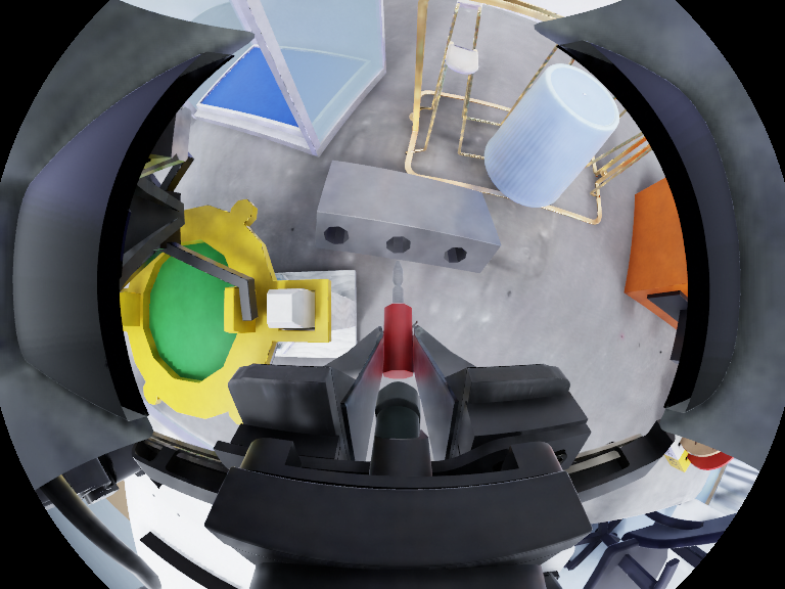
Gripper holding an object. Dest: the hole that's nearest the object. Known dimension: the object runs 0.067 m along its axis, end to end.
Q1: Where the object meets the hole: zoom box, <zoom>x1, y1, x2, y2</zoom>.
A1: <zoom>310, 210, 490, 390</zoom>
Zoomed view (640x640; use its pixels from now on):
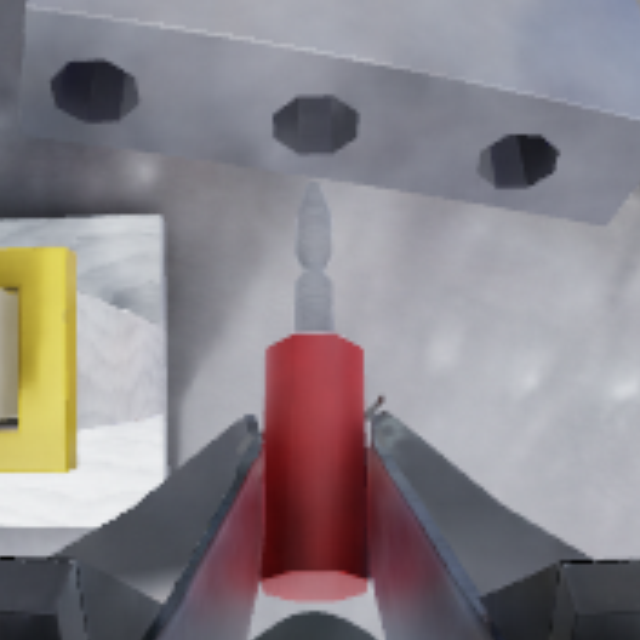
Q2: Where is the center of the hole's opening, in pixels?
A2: (315, 126)
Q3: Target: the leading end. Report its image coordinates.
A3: (313, 186)
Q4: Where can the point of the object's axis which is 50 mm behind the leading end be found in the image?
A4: (314, 469)
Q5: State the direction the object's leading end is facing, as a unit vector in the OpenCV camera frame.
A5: [0.01, -0.84, 0.55]
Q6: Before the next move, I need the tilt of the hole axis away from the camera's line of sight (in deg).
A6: 46 degrees
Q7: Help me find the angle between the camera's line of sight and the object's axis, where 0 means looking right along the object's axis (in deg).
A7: 50 degrees
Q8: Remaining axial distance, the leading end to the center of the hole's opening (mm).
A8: 18 mm
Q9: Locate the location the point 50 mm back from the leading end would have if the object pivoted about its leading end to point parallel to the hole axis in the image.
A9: (320, 467)
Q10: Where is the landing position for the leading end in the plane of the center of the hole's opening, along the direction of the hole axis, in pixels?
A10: (311, 106)
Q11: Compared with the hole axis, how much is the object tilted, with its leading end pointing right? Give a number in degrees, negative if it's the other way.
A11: 1
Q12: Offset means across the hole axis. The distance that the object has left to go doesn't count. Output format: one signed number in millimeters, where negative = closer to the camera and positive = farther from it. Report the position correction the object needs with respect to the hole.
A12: 5
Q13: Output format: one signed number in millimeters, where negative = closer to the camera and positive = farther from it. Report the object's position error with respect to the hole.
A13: -5
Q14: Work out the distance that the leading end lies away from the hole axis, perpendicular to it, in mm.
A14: 5 mm
